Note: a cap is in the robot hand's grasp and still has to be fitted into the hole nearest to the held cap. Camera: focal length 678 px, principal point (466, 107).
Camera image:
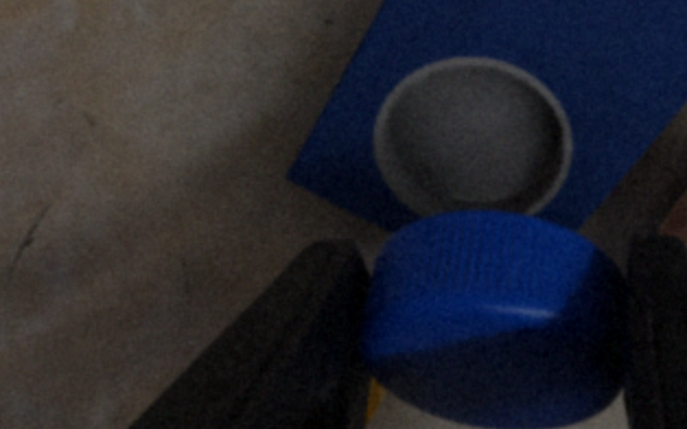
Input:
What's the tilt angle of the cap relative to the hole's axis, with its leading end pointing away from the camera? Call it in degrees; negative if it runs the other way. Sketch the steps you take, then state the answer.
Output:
If it were straight, the cap would be seen about 41° from end-on
It's seen about 58° from end-on
Its back end leans 58 - 41 = 17° away from the camera, so its leading end points toward the camera
=> -17
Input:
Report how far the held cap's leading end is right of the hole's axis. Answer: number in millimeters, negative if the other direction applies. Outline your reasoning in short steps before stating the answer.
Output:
Leading end at (498, 288), hole at (472, 149)
Gap along the axis ≈ 35.4 mm
Pushed straight in, it lands at (504, 141)
Its miss has a component of 31.4 px right
Scale that way ≈ 6.05 px/mm
Offset = 31.4 / 6.05 = 5.2 mm
=> +5.2
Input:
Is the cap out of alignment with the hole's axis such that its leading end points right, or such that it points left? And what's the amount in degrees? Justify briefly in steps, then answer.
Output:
Leading end at (498, 288)
10 mm back along its center line: (488, 369)
If it were straight, that would be at (495, 353)
The difference has a component of 5.3 px left
At about 9.44 px/mm, that's 5.3 / 9.44 = 0.6 mm
Its back end leans asin(0.6 / 10) = 3° that way, so its leading end points right
=> right, 3 degrees
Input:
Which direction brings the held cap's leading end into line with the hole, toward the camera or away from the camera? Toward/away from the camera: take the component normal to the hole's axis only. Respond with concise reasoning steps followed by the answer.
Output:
Leading end at (498, 288), hole at (472, 149)
Gap along the axis ≈ 35.4 mm
Pushed straight in, it lands at (504, 141)
Its miss has a component of 10.1 px toward the camera
Scale that way ≈ 5.26 px/mm
Offset = 10.1 / 5.26 = 1.9 mm
=> away
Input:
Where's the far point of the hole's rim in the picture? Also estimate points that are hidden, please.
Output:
(466, 223)
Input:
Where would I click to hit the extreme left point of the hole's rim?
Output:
(381, 141)
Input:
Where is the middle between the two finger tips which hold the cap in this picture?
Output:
(490, 288)
